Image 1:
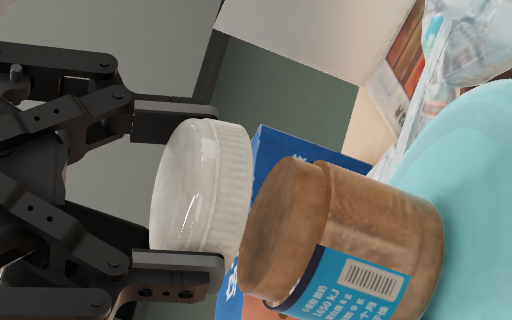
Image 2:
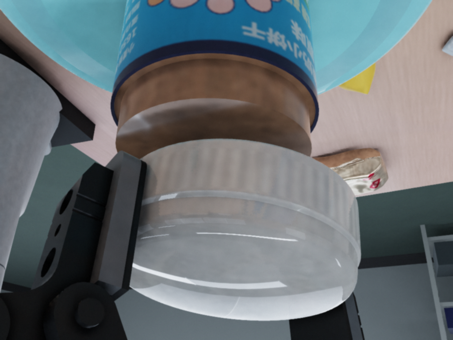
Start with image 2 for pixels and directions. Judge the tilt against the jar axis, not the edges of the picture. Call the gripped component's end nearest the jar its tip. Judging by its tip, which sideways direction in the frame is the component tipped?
Right
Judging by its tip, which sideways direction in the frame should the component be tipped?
Left
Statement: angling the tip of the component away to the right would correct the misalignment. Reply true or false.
false
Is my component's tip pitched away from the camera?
Yes.
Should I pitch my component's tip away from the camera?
No.
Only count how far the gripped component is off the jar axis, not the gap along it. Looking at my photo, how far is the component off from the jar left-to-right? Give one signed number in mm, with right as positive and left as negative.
+7.8 mm
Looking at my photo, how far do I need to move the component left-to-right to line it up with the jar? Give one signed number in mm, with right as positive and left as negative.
-7.8 mm
